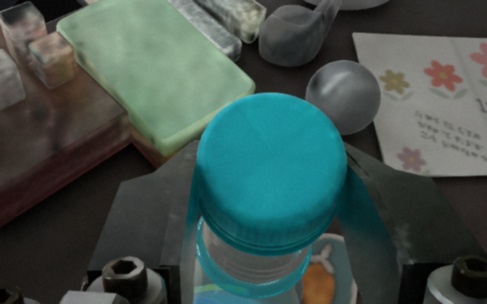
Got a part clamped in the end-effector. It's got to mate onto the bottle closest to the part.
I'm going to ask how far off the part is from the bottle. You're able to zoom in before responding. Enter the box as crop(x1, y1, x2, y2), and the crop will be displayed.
crop(170, 100, 370, 300)
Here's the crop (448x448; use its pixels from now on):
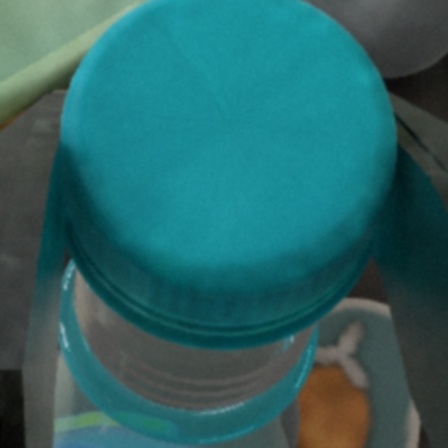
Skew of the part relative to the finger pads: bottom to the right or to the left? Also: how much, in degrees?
right, 0.1°
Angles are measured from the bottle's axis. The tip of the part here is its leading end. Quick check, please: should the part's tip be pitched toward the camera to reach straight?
Yes
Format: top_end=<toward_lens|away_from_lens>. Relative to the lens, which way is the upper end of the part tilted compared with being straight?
top_end=toward_lens
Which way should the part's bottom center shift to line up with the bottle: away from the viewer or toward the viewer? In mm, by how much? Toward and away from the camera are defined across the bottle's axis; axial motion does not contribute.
toward, 2.9 mm
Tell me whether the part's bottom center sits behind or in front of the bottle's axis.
behind
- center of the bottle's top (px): [207, 247]
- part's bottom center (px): [218, 192]
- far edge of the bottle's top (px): [233, 153]
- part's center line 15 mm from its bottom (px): [228, 133]
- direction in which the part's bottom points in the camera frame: [-0.02, 0.40, 0.92]
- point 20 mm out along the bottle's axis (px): [238, 137]
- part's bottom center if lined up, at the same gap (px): [216, 217]
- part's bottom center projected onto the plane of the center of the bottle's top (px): [210, 223]
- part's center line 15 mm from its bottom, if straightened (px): [243, 104]
